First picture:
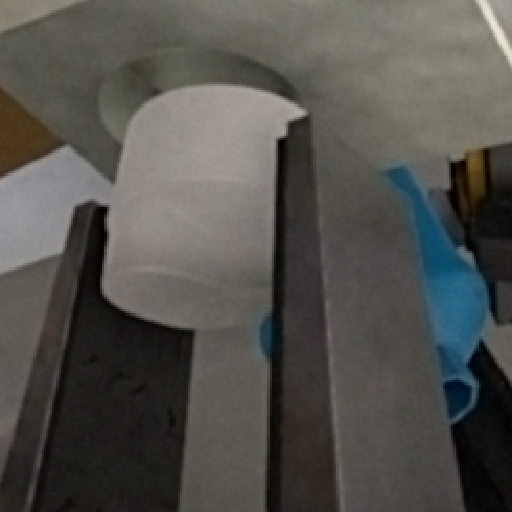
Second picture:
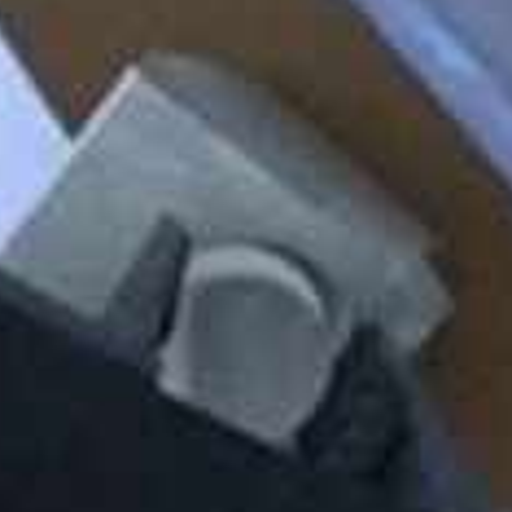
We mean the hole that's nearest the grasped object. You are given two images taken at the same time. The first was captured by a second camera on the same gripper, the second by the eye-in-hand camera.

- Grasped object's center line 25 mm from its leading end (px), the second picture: (235, 384)
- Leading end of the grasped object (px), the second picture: (236, 329)
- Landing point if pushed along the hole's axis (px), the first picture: (230, 109)
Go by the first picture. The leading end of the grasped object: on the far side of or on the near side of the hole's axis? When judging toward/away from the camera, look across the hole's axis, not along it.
Near side
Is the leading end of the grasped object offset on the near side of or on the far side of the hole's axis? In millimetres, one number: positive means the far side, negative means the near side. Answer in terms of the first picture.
-2.8
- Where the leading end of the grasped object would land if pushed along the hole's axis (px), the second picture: (236, 314)
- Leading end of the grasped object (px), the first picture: (226, 148)
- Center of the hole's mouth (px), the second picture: (258, 331)
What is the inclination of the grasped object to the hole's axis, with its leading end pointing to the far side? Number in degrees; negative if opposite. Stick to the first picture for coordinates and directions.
1
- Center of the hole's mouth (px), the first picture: (202, 116)
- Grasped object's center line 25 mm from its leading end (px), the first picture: (212, 304)
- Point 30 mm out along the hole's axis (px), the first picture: (181, 291)
